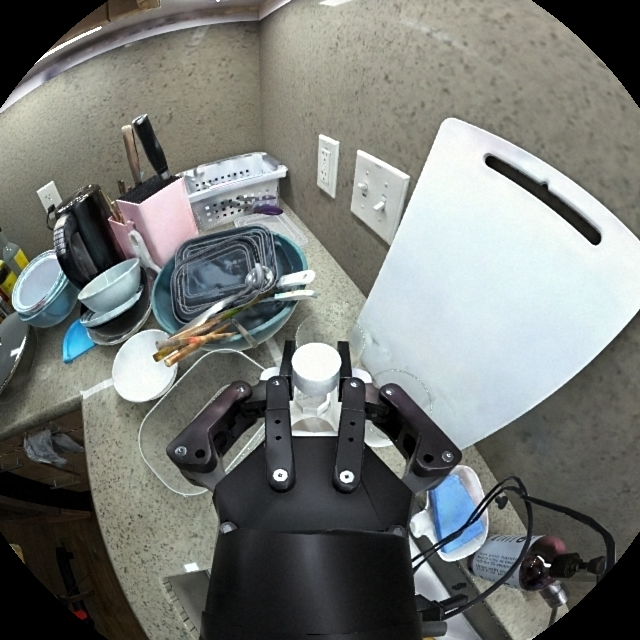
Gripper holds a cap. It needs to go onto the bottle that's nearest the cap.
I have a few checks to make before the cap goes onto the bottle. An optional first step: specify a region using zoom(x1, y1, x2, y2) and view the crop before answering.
zoom(290, 350, 390, 450)
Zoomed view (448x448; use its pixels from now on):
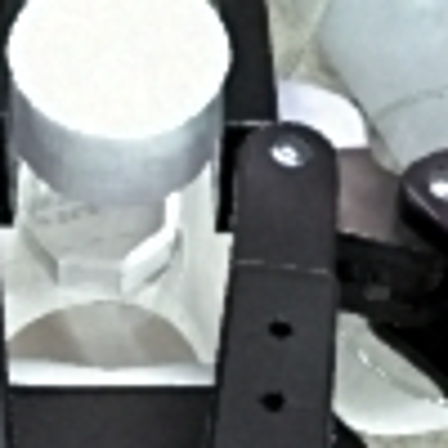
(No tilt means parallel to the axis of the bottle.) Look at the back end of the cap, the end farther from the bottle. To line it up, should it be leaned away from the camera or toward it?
Toward it
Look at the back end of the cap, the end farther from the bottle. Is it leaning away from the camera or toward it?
Away
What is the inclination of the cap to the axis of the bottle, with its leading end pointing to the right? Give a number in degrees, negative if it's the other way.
1
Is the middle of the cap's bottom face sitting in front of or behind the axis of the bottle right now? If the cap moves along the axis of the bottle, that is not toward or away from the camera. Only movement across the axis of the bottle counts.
behind
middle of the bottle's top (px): x=100, y=194
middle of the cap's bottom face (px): x=116, y=119
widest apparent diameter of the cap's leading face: 209 px
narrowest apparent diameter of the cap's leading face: 169 px
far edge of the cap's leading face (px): x=119, y=38
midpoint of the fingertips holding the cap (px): x=119, y=10
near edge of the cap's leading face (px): x=112, y=209
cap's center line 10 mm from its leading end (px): x=117, y=77
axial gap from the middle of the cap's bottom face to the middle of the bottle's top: 11 mm
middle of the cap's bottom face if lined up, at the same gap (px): x=101, y=167
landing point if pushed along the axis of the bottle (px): x=114, y=149
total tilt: 11°
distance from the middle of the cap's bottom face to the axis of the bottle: 8 mm
